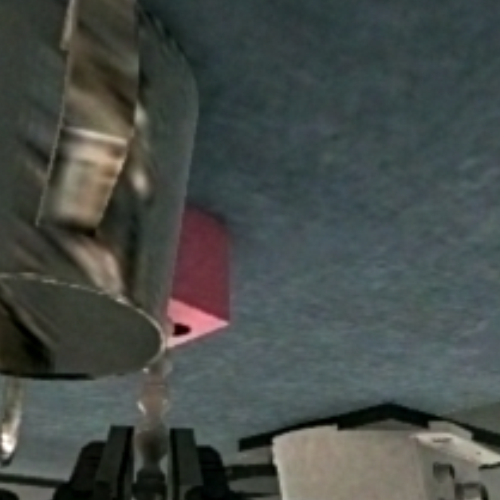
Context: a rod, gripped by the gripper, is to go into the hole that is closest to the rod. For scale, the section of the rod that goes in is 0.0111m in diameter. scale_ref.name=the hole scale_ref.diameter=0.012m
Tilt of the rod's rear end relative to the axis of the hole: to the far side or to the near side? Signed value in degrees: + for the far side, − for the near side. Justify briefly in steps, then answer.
If it were straight, the rod would be seen about 65° from end-on
It's seen about 47° from end-on
Its rear end leans 65 - 47 = 18° to the near side, so its leading end points to the far side
So: -18
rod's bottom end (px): (159, 322)
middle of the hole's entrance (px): (174, 330)
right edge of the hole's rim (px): (190, 330)
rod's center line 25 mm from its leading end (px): (156, 377)
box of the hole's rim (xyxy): [159, 323, 190, 336]
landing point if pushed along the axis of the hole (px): (159, 317)
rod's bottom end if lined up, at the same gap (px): (174, 335)
